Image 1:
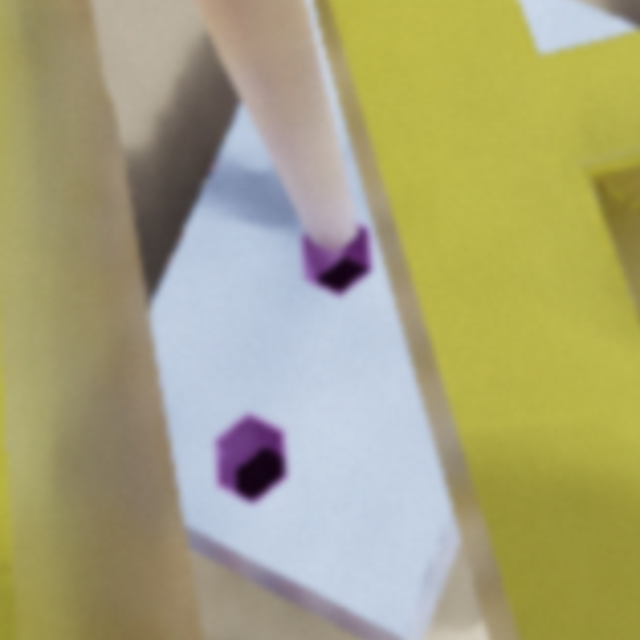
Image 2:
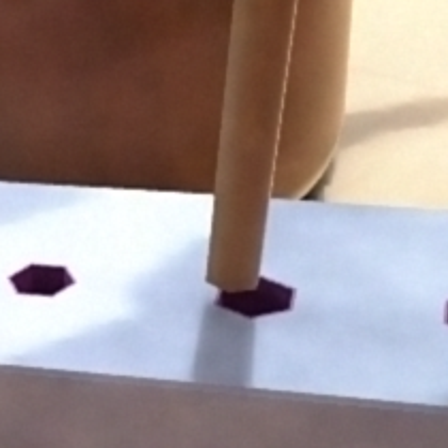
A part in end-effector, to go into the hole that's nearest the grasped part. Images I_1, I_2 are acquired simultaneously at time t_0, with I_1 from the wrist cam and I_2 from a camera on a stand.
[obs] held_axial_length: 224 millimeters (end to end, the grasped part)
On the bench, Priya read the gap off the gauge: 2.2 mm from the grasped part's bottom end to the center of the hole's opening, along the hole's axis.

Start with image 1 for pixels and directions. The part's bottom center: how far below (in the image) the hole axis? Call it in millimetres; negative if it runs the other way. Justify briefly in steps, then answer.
Bottom at (333, 223), hole at (336, 253)
Gap along the axis ≈ 2.2 mm
Pushed straight in, it lands at (334, 228)
Its miss has a component of 24.8 px up in the image
Scale that way ≈ 11.82 px/mm
Offset = 24.8 / 11.82 = 2.1 mm
Final answer: -2.1
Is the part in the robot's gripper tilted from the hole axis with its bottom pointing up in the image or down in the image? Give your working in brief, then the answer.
Bottom at (333, 223)
50 mm back along its center line: (304, 143)
If it were straight, that would be at (299, 89)
The difference has a component of 53.6 px down in the image
At about 14.04 px/mm, that's 53.6 / 14.04 = 3.8 mm
Its rear end leans asin(3.8 / 50) = 4° that way, so its bottom points up in the image
Final answer: up
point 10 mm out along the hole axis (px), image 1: (331, 231)
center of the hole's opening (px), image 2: (255, 296)
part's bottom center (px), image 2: (232, 278)
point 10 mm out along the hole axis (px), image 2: (260, 190)
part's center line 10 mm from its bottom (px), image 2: (245, 168)
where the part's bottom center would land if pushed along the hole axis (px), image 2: (231, 301)
